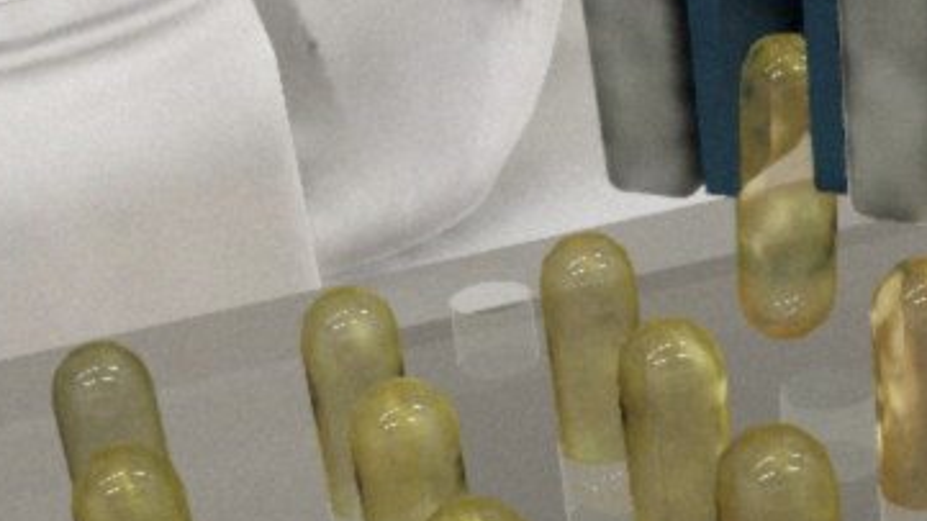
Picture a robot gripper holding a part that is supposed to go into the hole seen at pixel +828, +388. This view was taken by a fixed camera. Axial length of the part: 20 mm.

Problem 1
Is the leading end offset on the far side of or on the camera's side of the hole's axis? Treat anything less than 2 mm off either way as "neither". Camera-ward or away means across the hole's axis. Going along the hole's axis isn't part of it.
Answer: camera's side
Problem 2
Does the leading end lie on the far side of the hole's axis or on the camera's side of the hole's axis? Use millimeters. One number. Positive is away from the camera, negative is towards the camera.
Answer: -5
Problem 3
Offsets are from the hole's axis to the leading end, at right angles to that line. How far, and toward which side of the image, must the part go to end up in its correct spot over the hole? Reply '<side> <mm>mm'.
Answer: right 2mm
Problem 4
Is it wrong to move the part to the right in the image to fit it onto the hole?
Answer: No
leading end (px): (786, 336)
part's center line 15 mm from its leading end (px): (784, 107)
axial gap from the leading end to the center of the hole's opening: 6 mm
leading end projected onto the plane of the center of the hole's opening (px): (793, 424)
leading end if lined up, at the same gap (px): (822, 302)
